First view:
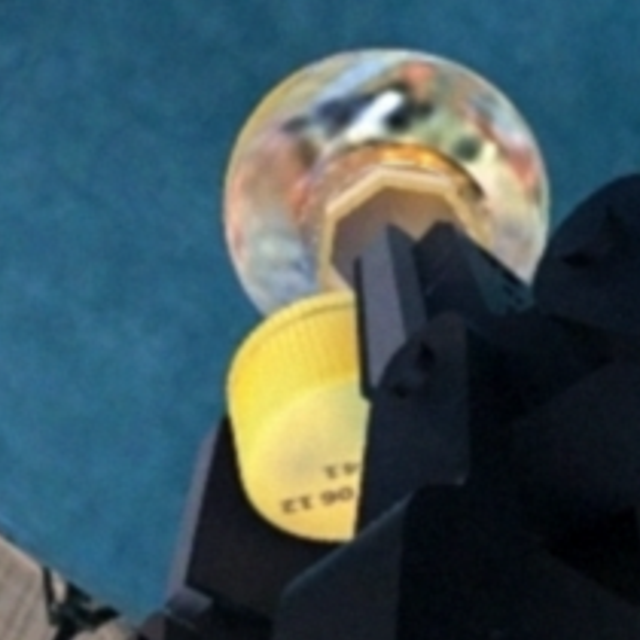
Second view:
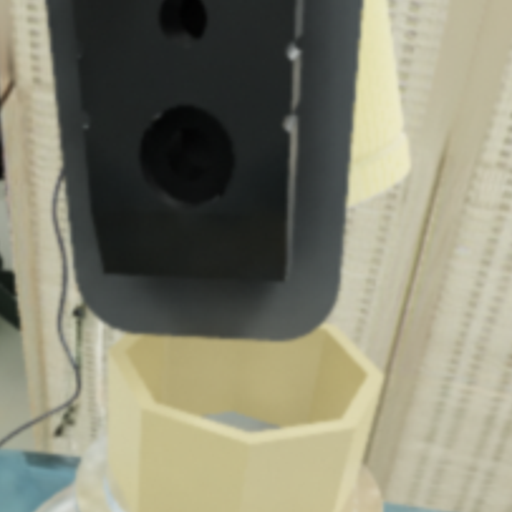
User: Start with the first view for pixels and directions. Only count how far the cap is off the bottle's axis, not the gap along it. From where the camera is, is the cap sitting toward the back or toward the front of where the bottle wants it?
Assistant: back
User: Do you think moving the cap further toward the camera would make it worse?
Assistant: No
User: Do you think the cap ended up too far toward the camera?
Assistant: No
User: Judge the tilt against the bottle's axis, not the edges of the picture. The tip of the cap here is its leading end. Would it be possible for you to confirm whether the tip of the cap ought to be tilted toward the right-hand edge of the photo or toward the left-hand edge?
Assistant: It ought to be tilted toward the right-hand edge.
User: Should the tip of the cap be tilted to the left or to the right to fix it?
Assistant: The tip should be tilted to the right.
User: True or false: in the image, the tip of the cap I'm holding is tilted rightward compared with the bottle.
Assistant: False
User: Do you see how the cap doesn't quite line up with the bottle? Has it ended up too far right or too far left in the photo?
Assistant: It's ended up too far left.
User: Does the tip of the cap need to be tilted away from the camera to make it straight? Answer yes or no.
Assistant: yes
